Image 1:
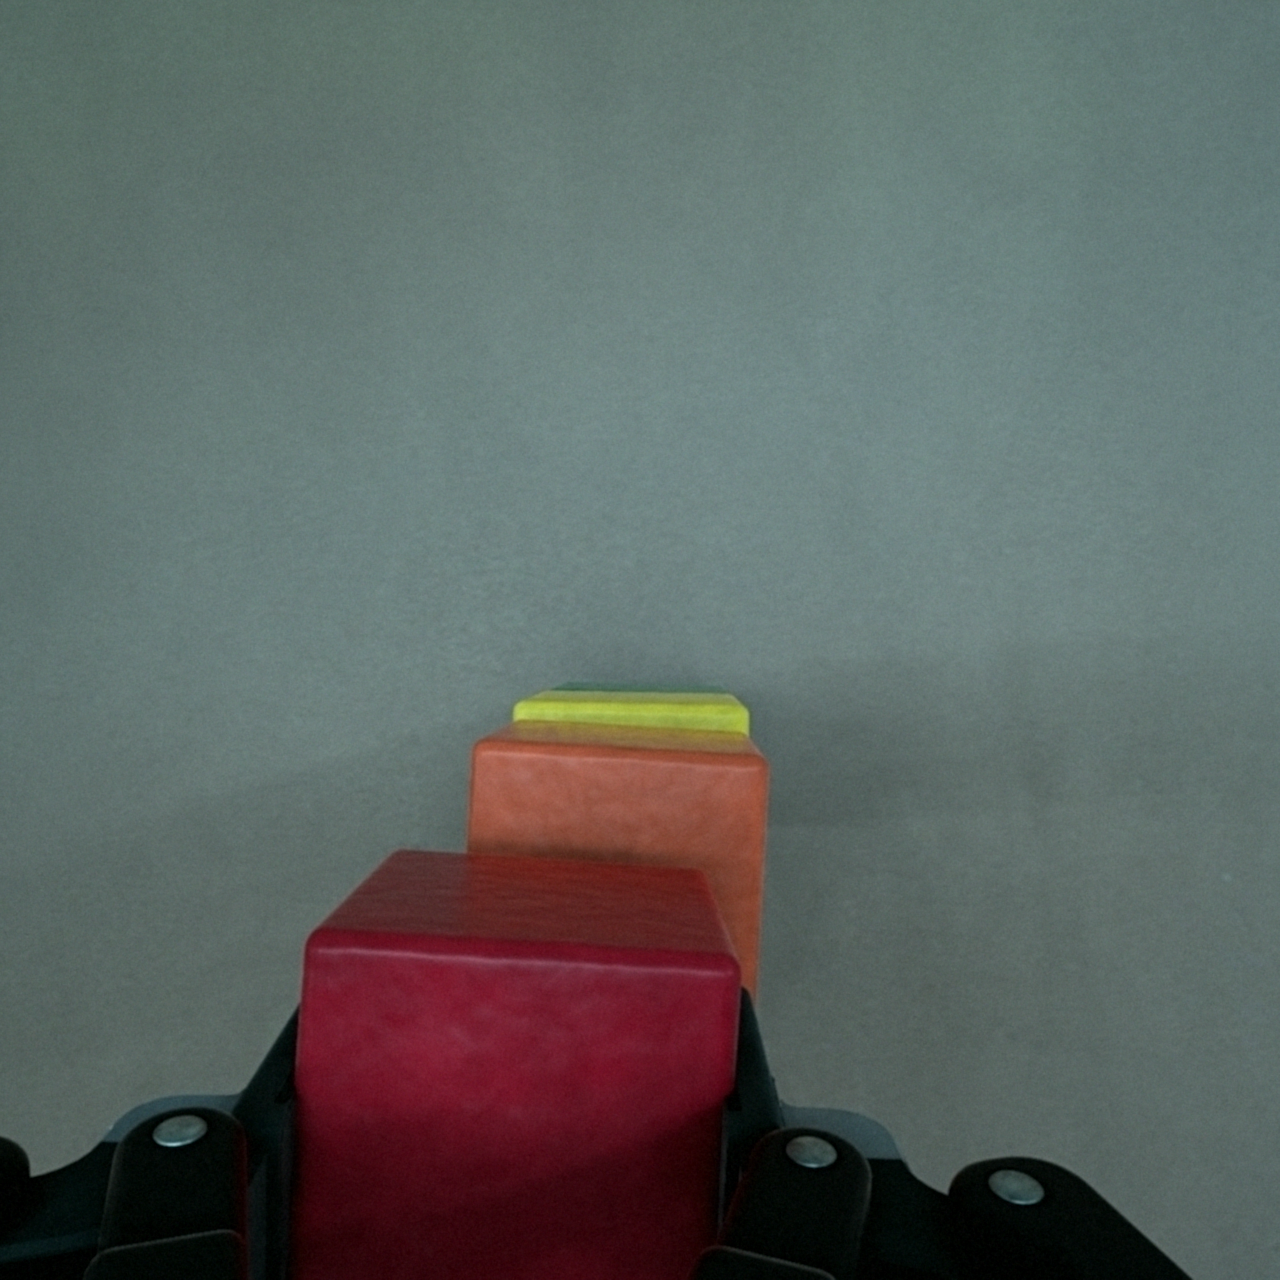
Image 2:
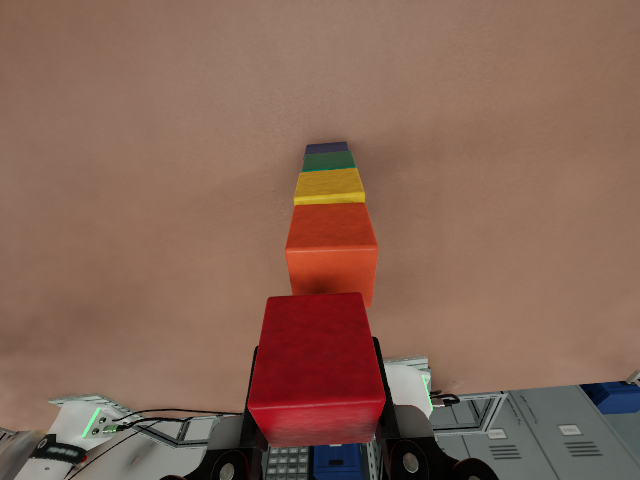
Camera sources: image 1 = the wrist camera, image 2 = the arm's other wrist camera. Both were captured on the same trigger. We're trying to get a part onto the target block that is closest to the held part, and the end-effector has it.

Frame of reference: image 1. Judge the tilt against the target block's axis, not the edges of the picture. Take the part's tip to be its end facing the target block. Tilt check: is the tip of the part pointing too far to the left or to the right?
left

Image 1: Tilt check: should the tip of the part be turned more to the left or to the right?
right

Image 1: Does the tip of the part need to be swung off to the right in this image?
Yes.

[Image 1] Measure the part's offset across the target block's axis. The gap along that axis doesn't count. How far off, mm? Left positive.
5.9 mm

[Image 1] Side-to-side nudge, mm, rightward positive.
5.9 mm

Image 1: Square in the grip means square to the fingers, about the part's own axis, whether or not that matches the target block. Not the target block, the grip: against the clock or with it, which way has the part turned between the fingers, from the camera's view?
with

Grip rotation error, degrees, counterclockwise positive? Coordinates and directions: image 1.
-2°

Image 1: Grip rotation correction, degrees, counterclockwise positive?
+2°

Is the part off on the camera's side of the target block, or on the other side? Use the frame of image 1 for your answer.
the other side
